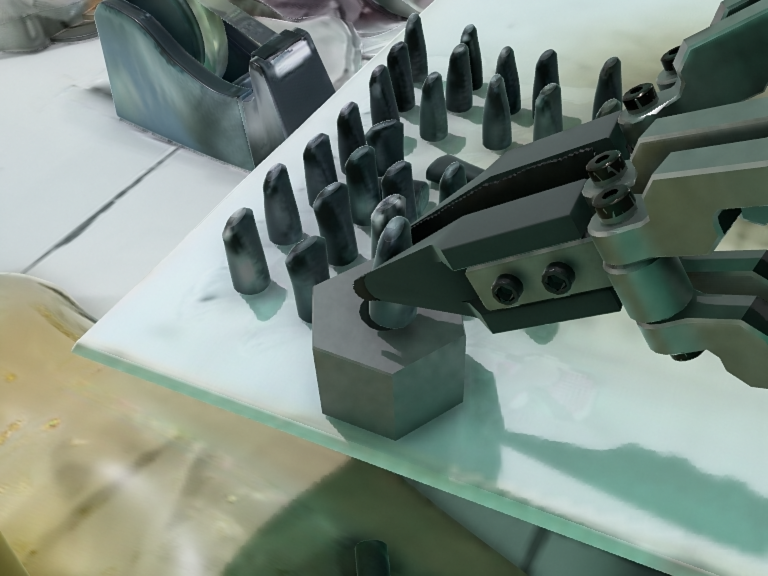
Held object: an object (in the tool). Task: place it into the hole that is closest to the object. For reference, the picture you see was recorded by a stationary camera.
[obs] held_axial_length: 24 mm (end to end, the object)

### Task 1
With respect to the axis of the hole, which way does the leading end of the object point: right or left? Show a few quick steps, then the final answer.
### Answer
Leading end at [393, 313]
20 mm back along its center line: [394, 245]
If it were straight, that would be at [390, 247]
The difference has a component of 4.5 px right
At about 4.65 px/mm, that's 4.5 / 4.65 = 1.0 mm
Its tail end leans asin(1.0 / 20) = 3° that way, so its leading end points left
Answer: left
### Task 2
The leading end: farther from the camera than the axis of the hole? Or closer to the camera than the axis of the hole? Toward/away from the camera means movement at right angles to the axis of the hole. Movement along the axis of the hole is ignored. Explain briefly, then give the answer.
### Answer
Leading end at [393, 313], hole at [386, 309]
Gap along the axis ≈ 2.7 mm
Pushed straight in, it lands at [393, 321]
Its miss has a component of 12.1 px closer to the camera
Scale that way ≈ 3.01 px/mm
Offset = 12.1 / 3.01 = 4.0 mm
Answer: closer
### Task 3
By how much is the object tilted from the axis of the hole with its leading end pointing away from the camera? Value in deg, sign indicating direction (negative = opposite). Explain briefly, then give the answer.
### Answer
If it were straight, the object would be seen about 45° from end-on
It's seen about 47° from end-on
Its tail end leans 47 - 45 = 2° farther from the camera, so its leading end points closer to the camera
Answer: -2
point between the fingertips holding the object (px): [368, 273]
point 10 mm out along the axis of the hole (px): [384, 278]
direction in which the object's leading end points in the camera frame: [-0.01, 0.75, 0.66]
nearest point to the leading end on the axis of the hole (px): [385, 301]
